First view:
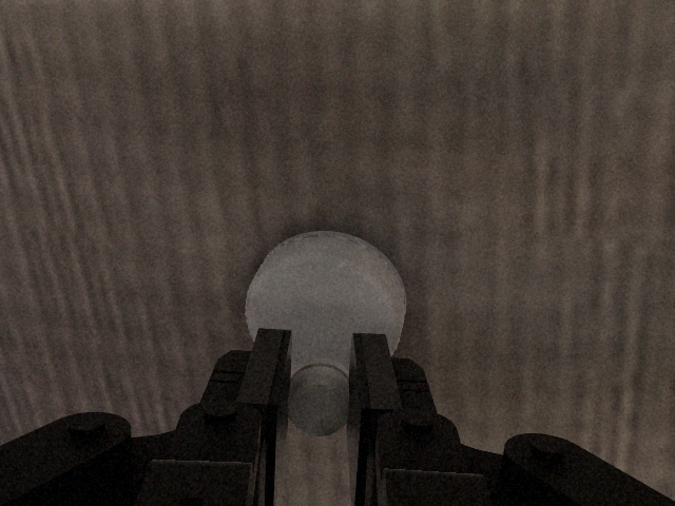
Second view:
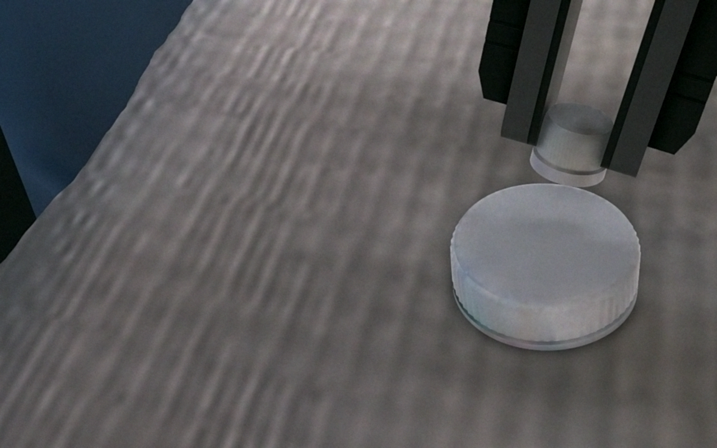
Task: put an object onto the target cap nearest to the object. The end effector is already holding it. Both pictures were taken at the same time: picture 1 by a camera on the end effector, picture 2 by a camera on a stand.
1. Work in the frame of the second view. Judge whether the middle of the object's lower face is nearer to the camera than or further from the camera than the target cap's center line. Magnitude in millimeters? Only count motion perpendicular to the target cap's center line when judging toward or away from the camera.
2.7 mm nearer

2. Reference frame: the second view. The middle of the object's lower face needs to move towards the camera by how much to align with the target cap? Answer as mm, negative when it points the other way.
-2.7

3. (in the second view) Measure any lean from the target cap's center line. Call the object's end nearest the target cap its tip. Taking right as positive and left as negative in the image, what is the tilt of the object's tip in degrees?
-11.1°

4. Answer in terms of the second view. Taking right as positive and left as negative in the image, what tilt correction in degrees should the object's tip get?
11.1°

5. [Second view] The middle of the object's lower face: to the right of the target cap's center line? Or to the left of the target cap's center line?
Right

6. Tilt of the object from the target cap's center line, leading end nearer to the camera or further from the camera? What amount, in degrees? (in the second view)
8.3 degrees nearer

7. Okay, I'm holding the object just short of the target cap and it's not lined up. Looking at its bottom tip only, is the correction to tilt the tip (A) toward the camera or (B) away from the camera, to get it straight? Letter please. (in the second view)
B

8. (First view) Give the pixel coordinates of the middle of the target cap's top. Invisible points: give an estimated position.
(319, 325)

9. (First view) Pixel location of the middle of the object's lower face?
(320, 387)

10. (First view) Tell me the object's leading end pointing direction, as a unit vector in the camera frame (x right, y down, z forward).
[0.01, -0.30, 0.95]

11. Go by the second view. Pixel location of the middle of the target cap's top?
(544, 238)

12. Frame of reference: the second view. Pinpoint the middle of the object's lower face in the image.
(567, 166)

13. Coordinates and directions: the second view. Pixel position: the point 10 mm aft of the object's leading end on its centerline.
(579, 120)

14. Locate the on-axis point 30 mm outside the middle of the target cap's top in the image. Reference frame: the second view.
(547, 118)

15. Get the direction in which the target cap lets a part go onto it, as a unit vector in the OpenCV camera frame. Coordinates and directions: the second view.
[0.09, 0.75, 0.66]

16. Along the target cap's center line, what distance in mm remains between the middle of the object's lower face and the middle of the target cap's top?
21.0 mm

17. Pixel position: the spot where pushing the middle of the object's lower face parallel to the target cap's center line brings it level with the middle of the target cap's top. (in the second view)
(563, 248)

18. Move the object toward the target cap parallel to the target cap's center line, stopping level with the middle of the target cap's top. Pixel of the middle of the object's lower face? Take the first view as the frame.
(337, 334)
